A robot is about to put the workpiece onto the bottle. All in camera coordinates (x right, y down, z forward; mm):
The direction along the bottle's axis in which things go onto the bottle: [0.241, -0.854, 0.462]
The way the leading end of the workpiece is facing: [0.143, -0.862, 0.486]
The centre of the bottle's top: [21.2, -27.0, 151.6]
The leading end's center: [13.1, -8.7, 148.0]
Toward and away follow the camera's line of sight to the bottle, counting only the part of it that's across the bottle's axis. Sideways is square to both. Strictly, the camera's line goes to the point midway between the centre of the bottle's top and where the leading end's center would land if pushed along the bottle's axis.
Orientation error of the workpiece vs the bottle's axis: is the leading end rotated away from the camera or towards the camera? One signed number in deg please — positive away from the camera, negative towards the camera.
1.2
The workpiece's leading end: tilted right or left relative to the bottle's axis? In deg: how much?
Left, 5.6°
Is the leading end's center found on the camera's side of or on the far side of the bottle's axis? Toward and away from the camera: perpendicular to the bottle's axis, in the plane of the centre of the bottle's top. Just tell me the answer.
Far side
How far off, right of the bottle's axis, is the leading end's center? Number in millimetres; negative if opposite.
-3.4
